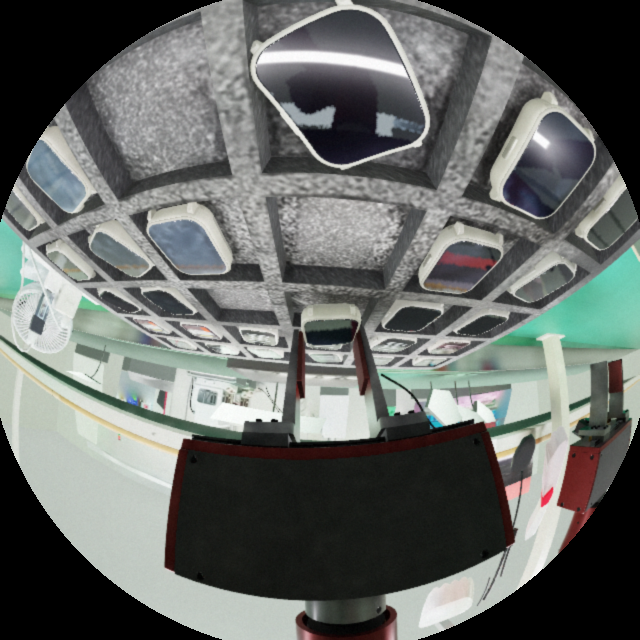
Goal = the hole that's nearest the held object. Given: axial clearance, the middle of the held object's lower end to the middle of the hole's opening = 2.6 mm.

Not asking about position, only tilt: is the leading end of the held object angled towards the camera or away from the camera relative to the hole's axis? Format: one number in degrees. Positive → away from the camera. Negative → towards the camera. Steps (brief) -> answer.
If it were straight, the held object would be seen about 66° from end-on
It's seen about 64° from end-on
Its back end leans 66 - 64 = 2° towards the camera, so its leading end points away from the camera
Answer: 2

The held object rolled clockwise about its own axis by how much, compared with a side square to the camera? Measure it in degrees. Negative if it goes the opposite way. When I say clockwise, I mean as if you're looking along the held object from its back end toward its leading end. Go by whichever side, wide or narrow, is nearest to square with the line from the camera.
3

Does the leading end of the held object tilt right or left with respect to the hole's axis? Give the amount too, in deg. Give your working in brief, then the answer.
Leading end at [329, 317]
10 mm back along its center line: [330, 330]
If it were straight, that would be at [329, 331]
The difference has a component of 1.4 px right
At about 1.45 px/mm, that's 1.4 / 1.45 = 1.0 mm
Its back end leans asin(1.0 / 10) = 6° that way, so its leading end points left
Answer: left, 6°

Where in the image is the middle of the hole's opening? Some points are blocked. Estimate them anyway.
[329, 314]

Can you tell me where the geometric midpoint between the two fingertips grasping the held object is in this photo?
[329, 340]

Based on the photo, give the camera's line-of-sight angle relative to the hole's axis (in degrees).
66°

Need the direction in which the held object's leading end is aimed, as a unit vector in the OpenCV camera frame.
[-0.03, -0.90, 0.44]

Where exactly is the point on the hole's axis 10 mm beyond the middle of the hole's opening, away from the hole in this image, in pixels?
[328, 327]

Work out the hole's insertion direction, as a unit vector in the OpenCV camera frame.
[0.06, -0.92, 0.39]

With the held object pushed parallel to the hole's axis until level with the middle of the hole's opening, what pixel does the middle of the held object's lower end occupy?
[329, 314]

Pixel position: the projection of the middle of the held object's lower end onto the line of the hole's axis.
[329, 317]
